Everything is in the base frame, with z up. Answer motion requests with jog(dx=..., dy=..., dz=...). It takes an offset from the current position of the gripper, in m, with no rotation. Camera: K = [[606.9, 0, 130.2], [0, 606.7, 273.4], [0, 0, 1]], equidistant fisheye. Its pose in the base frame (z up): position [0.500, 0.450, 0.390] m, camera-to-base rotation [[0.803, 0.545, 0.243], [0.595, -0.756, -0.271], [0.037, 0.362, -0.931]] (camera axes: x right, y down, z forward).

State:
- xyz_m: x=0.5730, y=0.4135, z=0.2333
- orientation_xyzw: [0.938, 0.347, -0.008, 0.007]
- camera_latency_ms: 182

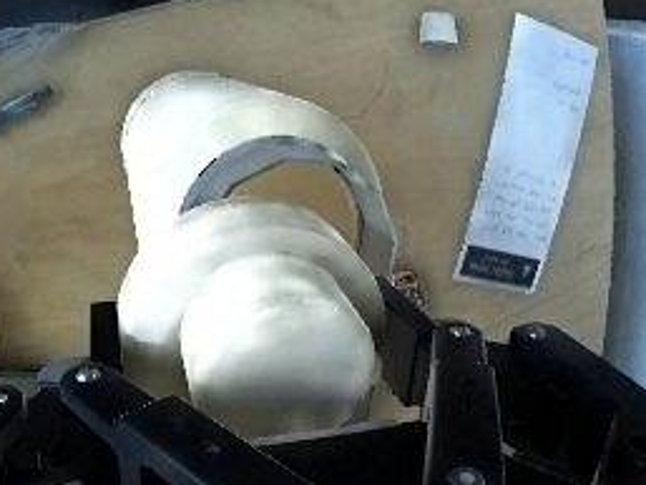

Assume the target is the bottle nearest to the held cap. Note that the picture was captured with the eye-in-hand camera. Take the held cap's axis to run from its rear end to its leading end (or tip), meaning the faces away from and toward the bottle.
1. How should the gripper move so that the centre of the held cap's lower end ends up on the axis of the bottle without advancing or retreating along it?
jog(dx=0.0072, dy=0.0204, dz=0.0000)
